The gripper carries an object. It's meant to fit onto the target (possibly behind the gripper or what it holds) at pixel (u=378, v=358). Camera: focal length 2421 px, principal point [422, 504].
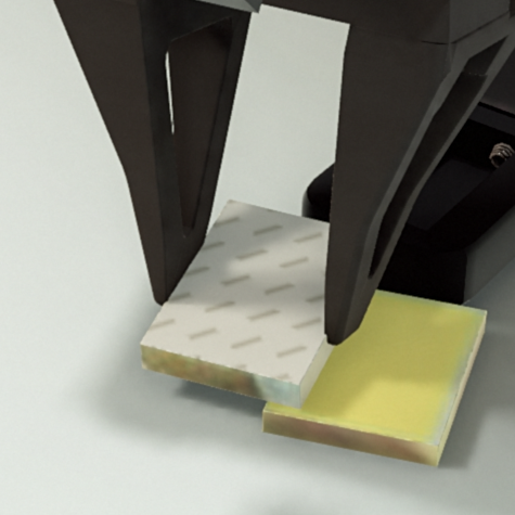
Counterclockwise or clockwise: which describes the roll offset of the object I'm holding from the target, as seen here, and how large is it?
Clockwise, 6°.
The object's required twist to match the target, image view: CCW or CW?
CCW
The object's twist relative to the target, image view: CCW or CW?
CW
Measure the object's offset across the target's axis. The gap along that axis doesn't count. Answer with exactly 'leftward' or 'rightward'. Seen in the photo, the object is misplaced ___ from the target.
leftward
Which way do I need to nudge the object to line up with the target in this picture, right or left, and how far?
Right, 25.4 mm
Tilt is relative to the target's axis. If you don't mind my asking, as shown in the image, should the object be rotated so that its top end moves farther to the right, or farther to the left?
Its top end should move 3° farther to the right.
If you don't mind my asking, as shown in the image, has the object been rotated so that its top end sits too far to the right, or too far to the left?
Its top end sits 3° too far to the left.
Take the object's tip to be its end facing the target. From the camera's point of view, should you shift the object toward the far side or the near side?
The near side
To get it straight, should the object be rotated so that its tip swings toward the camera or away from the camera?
Toward the camera
